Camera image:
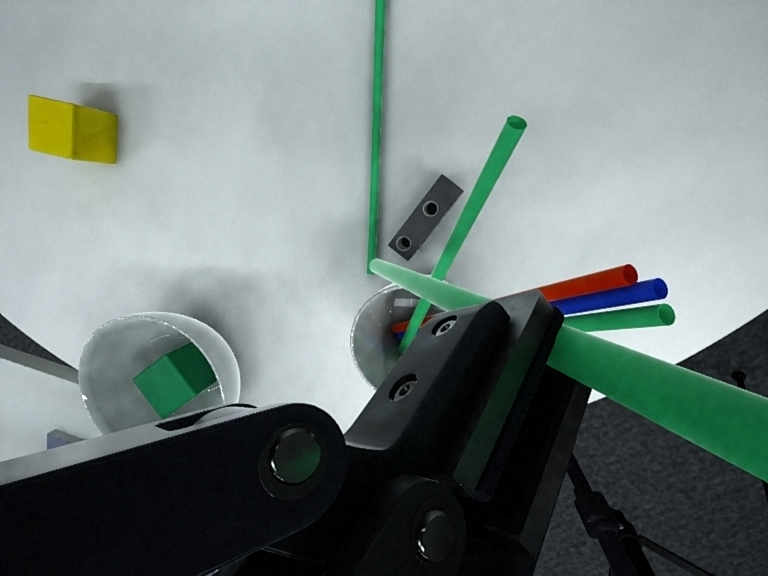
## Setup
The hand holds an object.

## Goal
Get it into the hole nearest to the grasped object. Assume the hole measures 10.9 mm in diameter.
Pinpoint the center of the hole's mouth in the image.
[403, 243]
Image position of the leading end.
[376, 265]
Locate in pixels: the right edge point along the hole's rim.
[410, 243]
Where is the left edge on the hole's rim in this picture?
[397, 243]
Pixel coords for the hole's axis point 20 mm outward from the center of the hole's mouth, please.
[399, 246]
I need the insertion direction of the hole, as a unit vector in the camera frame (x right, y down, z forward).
[0.20, -0.20, 0.96]
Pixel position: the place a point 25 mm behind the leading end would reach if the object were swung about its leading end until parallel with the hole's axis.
[365, 273]
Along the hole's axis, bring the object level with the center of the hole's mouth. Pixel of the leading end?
[406, 245]
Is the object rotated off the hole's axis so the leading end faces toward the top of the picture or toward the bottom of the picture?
down
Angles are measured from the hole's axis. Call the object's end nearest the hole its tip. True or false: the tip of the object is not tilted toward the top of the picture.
True
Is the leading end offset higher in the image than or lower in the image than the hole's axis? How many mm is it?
1 mm lower
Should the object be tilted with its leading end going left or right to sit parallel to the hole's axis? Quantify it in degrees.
25 deg right
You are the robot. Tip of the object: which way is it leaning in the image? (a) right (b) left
b
